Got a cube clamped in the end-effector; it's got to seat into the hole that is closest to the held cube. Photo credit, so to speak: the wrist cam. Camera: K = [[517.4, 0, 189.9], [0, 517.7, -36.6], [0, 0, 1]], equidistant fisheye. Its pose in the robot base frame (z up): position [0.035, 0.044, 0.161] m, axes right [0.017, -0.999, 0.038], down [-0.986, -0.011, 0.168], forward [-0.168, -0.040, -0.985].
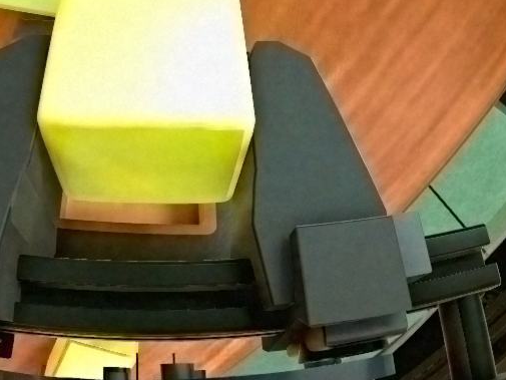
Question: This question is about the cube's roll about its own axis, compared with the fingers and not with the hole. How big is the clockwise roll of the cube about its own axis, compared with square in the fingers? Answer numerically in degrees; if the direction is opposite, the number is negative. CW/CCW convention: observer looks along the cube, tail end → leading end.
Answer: 1

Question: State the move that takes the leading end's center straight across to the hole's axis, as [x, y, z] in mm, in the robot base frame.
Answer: [2.7, 4.9, -5.2]

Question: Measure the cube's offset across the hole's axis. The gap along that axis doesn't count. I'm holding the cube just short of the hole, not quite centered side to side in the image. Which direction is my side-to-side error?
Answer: Rightward.

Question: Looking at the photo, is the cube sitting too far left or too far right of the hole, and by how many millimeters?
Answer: Too far right, 4.4 mm

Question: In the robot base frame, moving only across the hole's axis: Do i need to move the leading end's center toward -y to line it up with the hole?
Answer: no

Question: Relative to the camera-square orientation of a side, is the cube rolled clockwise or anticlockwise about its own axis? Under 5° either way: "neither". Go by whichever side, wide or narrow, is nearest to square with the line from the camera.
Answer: neither

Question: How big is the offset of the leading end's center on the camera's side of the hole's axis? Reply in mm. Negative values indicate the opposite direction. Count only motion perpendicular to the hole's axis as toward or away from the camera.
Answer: 6.2

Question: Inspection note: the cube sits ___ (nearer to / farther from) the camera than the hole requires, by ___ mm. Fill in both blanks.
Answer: Nearer to, 6.2 mm

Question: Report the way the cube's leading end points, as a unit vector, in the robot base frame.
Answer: [-0.85, 0.01, -0.53]

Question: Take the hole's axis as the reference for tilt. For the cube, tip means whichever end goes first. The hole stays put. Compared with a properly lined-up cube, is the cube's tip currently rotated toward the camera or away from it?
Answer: The tip is rotated 5° away from the camera.

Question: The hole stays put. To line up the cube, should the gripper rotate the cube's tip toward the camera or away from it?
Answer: Rotate the tip 5° toward the camera.

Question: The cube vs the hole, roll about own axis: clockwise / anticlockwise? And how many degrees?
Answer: anticlockwise, 1°

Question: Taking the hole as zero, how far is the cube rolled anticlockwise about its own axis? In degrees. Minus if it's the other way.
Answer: 1

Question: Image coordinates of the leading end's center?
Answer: (149, 135)

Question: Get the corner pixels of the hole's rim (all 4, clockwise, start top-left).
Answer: (68, 99), (201, 104), (205, 224), (47, 217)

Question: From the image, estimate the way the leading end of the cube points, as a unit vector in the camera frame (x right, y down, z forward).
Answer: [-0.04, 0.75, 0.67]

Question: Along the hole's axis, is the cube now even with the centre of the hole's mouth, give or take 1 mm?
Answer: no

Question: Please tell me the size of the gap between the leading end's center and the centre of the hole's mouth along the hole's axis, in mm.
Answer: 18.1 mm

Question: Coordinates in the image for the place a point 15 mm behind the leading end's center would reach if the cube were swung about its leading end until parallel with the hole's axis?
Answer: (148, 85)

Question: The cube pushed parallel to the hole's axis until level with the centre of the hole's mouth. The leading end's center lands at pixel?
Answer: (150, 181)
